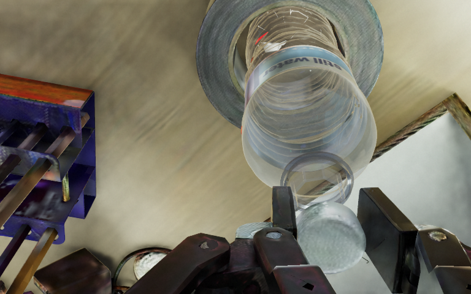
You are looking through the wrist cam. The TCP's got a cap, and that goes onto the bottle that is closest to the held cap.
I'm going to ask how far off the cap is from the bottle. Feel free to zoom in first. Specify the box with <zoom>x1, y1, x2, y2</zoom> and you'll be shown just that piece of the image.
<zoom>270, 160, 390, 280</zoom>
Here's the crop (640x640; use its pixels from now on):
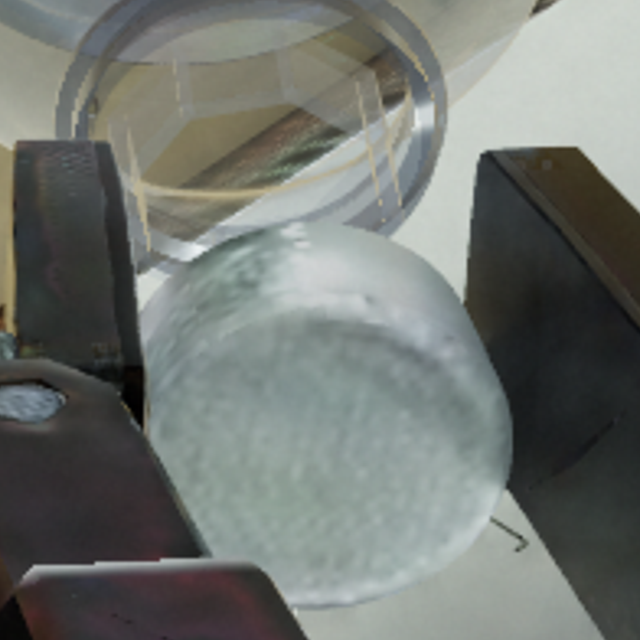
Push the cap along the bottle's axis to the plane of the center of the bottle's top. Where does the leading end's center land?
[284, 298]
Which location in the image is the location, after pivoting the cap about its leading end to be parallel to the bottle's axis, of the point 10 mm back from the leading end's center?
[315, 480]
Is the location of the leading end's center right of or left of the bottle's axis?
right
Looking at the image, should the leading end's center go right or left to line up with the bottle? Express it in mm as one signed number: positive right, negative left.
-1
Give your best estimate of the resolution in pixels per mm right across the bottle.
14.0
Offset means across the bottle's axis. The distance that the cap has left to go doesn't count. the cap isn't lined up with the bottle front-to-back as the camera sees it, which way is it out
back, away from the camera
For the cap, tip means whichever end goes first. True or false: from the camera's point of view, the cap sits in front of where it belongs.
False
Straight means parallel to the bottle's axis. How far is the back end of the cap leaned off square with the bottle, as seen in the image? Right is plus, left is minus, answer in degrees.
5°
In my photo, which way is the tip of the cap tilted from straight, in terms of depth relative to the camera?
Away from the camera
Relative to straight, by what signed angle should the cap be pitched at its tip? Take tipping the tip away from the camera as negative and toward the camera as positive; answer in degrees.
+6°
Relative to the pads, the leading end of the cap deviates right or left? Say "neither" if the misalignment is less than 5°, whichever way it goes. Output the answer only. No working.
neither
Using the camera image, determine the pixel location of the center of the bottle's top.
[257, 203]
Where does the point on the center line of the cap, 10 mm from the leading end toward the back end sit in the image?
[325, 467]
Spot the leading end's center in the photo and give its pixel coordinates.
[297, 376]
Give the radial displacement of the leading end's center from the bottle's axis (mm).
9 mm
